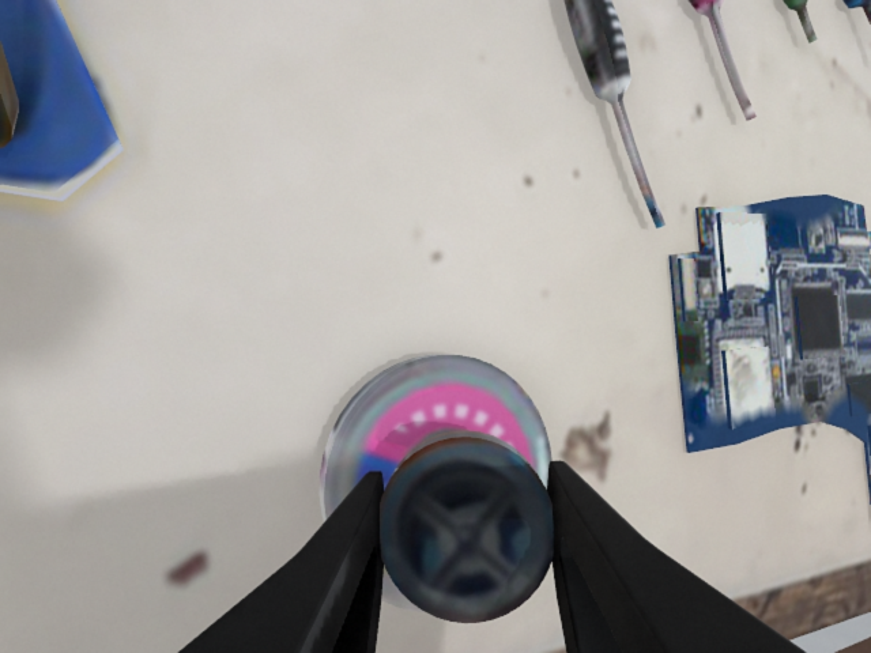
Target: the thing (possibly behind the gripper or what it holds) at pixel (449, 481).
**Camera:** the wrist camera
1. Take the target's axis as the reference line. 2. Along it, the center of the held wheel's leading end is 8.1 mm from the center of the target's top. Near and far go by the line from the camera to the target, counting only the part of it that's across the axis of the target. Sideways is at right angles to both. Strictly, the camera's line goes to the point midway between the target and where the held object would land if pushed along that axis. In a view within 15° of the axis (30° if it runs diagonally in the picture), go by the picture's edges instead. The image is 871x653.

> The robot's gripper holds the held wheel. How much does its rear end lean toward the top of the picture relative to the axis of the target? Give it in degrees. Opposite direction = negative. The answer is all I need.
-13
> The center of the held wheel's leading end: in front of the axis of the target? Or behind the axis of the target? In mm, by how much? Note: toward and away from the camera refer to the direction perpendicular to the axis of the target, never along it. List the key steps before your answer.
Leading end at [465, 515], target at [449, 481]
Gap along the axis ≈ 8.1 mm
Pushed straight on, it lands at [450, 506]
Its miss has a component of 12.8 px away from the viewer
Scale that way ≈ 3.96 px/mm
Offset = 12.8 / 3.96 = 3.2 mm
Answer: behind, 3.2 mm
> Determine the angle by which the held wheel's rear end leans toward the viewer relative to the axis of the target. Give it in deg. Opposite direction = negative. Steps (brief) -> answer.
Leading end at [465, 515]
10 mm back along its center line: [465, 531]
If it were straight, that would be at [486, 529]
The difference has a component of 14.9 px toward the viewer
At about 4.49 px/mm, that's 14.9 / 4.49 = 3.3 mm
Its rear end leans asin(3.3 / 10) = 19° that way, so its leading end points away from the viewer
Answer: 19
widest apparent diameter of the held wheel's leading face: 172 px
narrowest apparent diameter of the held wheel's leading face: 164 px
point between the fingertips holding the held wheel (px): [464, 490]
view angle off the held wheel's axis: 17°
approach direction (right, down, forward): [-0.37, 0.05, 0.93]
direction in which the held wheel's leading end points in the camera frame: [0.04, 0.04, 1.00]
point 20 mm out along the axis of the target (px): [489, 503]
